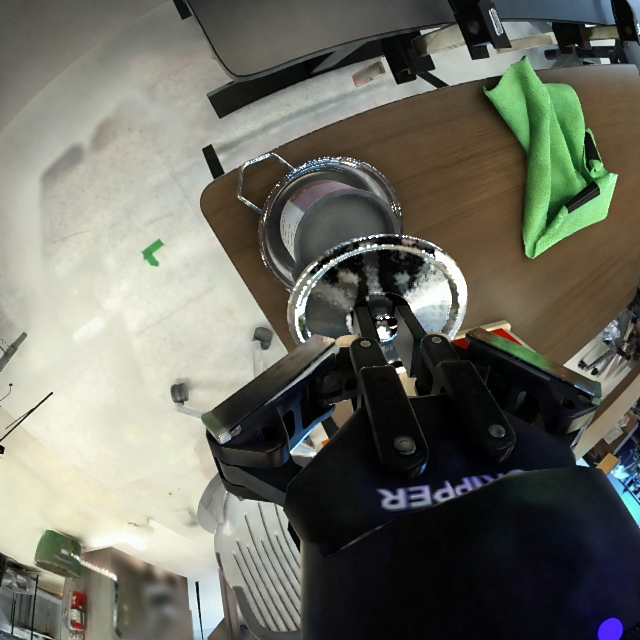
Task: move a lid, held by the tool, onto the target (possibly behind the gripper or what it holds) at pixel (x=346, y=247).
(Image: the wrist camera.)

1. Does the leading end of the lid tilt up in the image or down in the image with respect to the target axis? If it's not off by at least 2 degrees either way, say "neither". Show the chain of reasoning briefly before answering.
Leading end at (379, 314)
10 mm back along its center line: (382, 327)
If it were straight, that would be at (387, 323)
The difference has a component of 3.4 px down in the image
At about 1.68 px/mm, that's 3.4 / 1.68 = 2.0 mm
Its tail end leans asin(2.0 / 10) = 12° that way, so its leading end points up in the image
Final answer: up

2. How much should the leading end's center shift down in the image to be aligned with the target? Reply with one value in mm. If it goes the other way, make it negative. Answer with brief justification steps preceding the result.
Leading end at (379, 314), target at (346, 247)
Gap along the axis ≈ 31.1 mm
Pushed straight on, it lands at (359, 291)
Its miss has a component of 44.8 px down in the image
Scale that way ≈ 1.56 px/mm
Offset = 44.8 / 1.56 = 28.7 mm
Final answer: -28.7

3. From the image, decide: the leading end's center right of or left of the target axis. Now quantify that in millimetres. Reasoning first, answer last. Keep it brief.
Leading end at (379, 314), target at (346, 247)
Gap along the axis ≈ 31.1 mm
Pushed straight on, it lands at (359, 291)
Its miss has a component of 15.0 px right
Scale that way ≈ 1.58 px/mm
Offset = 15.0 / 1.58 = 9.5 mm
Final answer: right, 9.5 mm

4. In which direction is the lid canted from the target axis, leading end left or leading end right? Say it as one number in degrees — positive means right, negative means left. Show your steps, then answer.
Leading end at (379, 314)
10 mm back along its center line: (382, 327)
If it were straight, that would be at (387, 323)
The difference has a component of 4.1 px left
At about 1.76 px/mm, that's 4.1 / 1.76 = 2.3 mm
Its tail end leans asin(2.3 / 10) = 13° that way, so its leading end points right
Final answer: 13
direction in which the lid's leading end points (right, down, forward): [-0.01, -0.66, 0.75]
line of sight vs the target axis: 26 degrees
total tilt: 18 degrees
